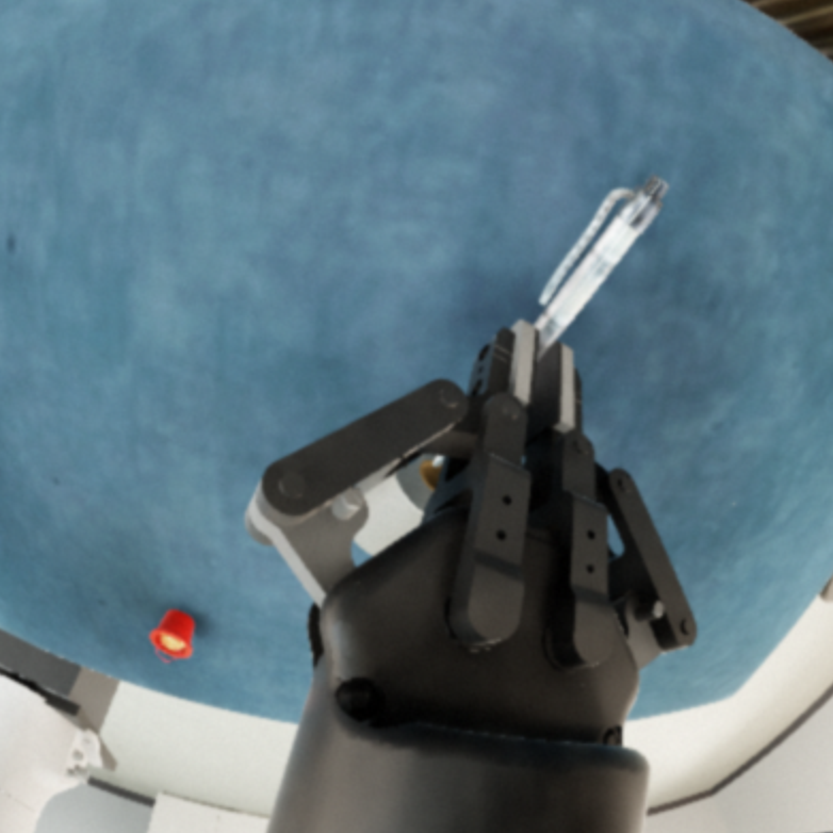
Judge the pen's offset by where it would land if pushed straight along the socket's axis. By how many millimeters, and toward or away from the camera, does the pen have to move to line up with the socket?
4 mm away from the camera.
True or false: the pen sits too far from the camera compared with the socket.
False
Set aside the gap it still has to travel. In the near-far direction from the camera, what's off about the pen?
It's too near the camera.
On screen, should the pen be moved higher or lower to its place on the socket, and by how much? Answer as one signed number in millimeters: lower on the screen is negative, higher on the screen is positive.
-4 mm
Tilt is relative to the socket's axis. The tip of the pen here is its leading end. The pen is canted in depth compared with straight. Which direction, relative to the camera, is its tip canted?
Away from the camera
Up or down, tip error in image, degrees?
Down 8°
